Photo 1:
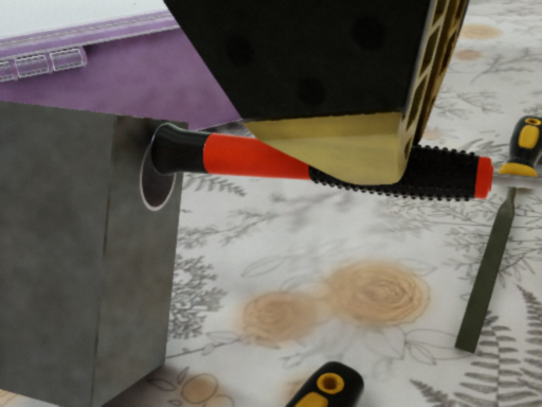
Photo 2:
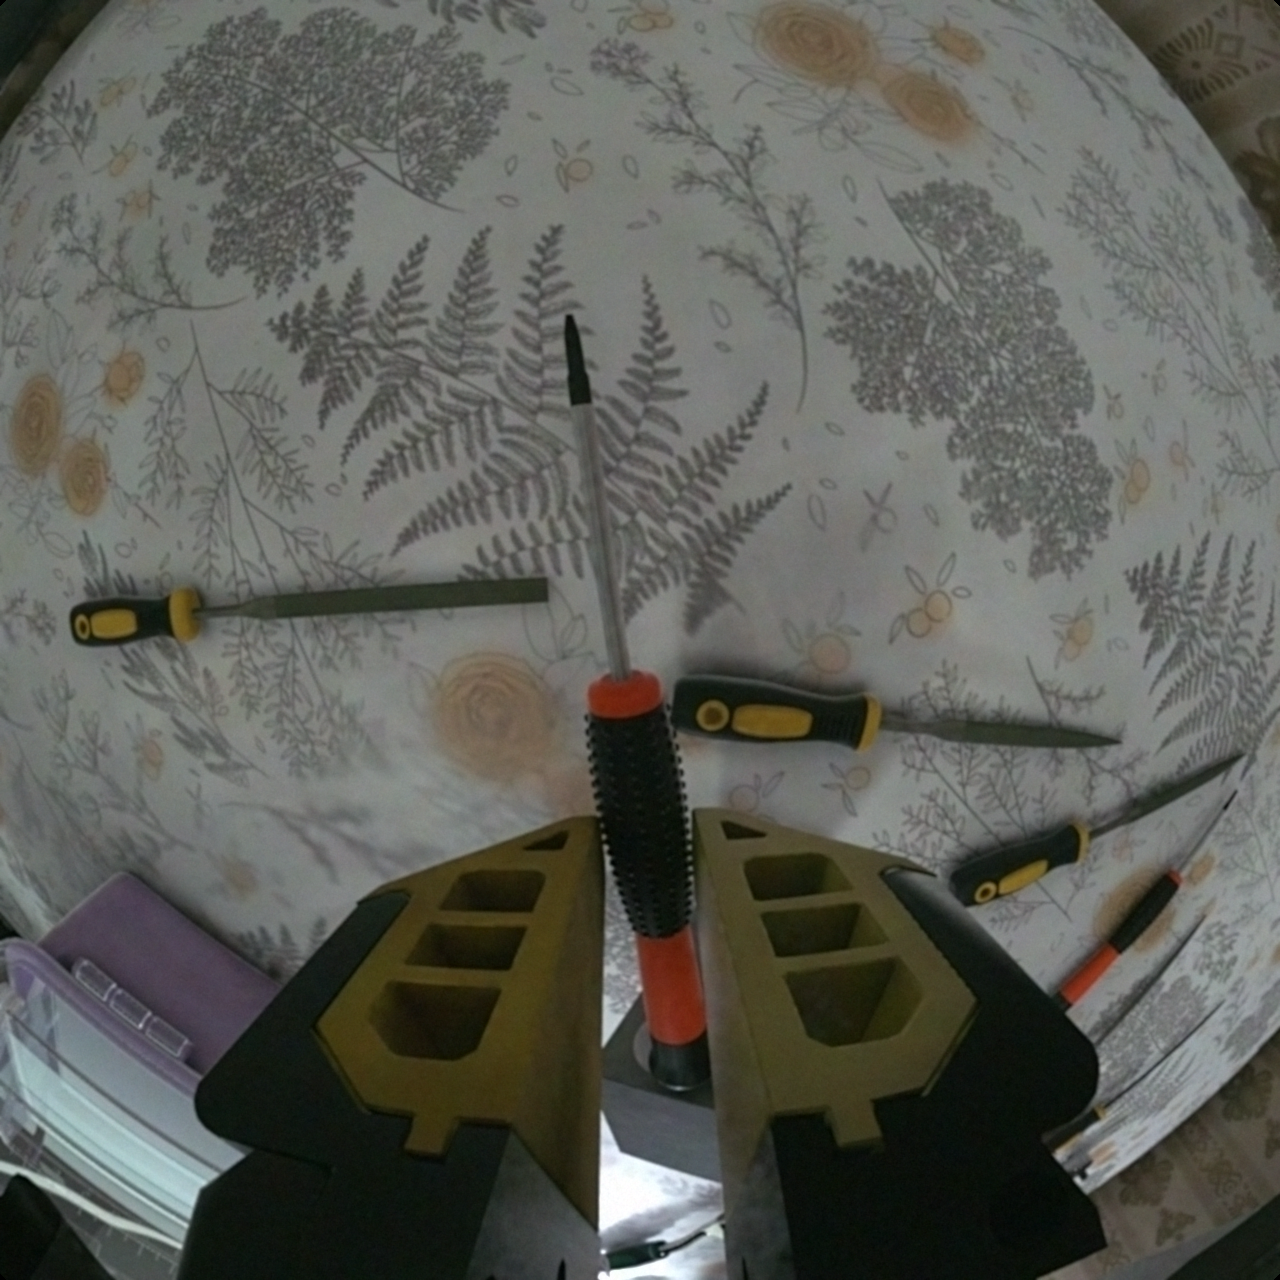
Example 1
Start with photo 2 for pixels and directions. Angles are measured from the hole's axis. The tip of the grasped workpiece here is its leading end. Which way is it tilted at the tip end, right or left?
left
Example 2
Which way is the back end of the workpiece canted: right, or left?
It's canted right.
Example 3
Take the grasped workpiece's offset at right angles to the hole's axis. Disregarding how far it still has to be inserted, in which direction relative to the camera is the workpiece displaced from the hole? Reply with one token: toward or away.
toward
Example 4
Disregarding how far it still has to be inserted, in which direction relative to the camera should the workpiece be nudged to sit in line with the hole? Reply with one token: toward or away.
away
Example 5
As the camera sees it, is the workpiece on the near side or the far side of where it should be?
the near side
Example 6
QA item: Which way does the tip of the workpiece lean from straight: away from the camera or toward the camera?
The tip leans 4° away from the camera.
